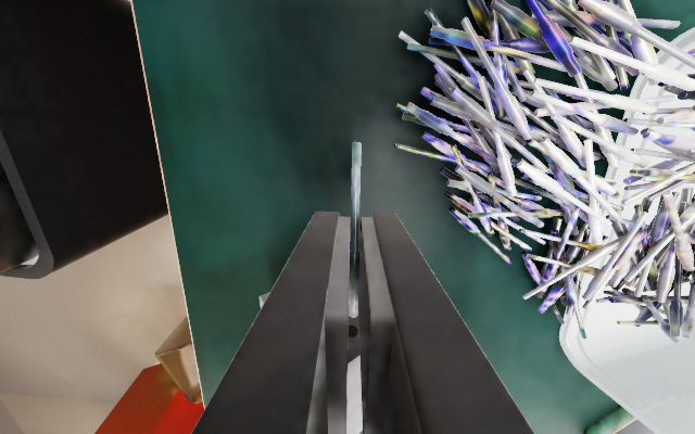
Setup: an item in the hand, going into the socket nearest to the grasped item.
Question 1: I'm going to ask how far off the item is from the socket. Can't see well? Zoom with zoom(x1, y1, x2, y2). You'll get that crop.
zoom(230, 200, 450, 420)
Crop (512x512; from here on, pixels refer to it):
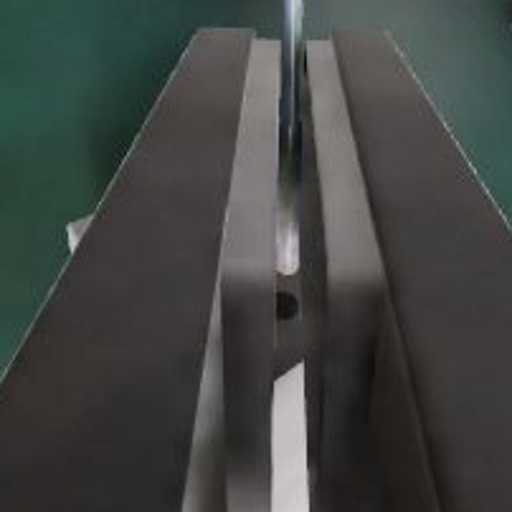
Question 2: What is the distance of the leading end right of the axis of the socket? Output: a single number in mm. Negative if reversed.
0.4
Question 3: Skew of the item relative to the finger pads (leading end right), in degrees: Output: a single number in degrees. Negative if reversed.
0
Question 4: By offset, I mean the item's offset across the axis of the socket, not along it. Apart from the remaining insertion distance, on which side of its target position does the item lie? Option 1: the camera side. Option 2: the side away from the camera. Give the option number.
1
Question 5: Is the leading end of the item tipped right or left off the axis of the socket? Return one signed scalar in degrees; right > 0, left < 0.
1
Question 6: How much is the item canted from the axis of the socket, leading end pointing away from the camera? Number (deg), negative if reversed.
-4
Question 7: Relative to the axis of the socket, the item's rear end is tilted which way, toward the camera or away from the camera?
Away
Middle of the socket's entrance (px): (282, 305)
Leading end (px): (286, 267)
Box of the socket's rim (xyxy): [265, 292, 299, 319]
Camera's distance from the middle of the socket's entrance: 9.6 cm
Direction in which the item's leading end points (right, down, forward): [-0.01, 0.95, 0.31]
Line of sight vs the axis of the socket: 42 degrees
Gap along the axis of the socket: 16.4 mm
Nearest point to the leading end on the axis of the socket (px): (286, 223)
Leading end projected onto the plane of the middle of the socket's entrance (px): (282, 354)
